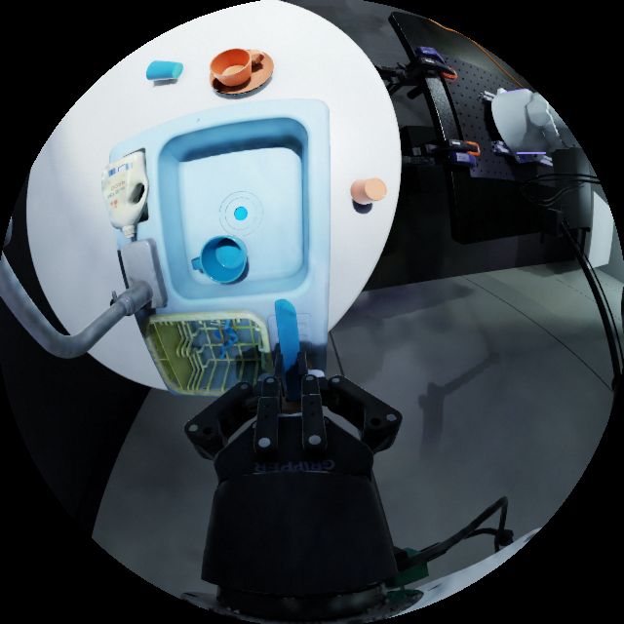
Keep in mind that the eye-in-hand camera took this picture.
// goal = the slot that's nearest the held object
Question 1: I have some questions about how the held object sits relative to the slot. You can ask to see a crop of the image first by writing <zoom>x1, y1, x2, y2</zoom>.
<zoom>250, 330, 350, 430</zoom>
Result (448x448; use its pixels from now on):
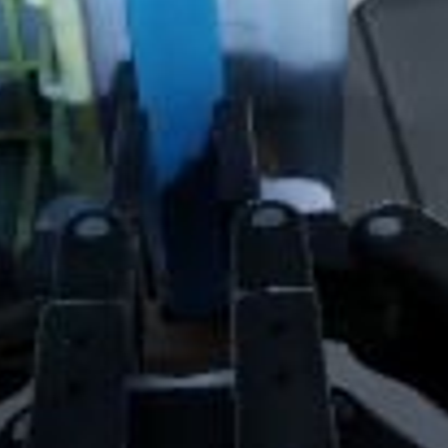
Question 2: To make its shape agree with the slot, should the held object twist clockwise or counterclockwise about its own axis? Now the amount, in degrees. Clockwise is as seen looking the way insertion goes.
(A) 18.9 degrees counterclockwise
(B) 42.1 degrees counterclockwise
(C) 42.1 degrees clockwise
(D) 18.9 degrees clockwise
D
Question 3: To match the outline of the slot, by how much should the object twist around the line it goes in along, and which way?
Clockwise, 18.9°.
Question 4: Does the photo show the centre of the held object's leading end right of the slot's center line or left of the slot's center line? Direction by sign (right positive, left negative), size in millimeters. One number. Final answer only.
0
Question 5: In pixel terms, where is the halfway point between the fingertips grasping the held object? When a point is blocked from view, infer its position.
x=187, y=142
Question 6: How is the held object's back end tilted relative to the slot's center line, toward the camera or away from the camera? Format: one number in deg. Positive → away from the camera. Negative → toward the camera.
+9.4
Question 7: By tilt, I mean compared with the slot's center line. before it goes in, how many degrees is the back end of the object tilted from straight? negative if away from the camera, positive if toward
-9.4°
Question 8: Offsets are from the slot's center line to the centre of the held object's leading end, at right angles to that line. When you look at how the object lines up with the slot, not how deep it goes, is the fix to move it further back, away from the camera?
Yes
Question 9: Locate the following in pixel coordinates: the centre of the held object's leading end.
x=203, y=315
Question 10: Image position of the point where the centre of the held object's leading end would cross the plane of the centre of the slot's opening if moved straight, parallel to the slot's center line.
x=204, y=322
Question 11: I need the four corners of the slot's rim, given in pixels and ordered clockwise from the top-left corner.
x=160, y=302, x=243, y=295, x=245, y=317, x=160, y=324
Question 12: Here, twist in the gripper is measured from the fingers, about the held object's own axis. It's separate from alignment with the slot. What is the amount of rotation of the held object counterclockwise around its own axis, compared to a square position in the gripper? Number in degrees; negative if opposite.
+18.8
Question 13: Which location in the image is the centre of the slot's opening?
x=202, y=309
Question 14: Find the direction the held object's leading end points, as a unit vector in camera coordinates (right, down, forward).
[0.06, 0.95, 0.30]
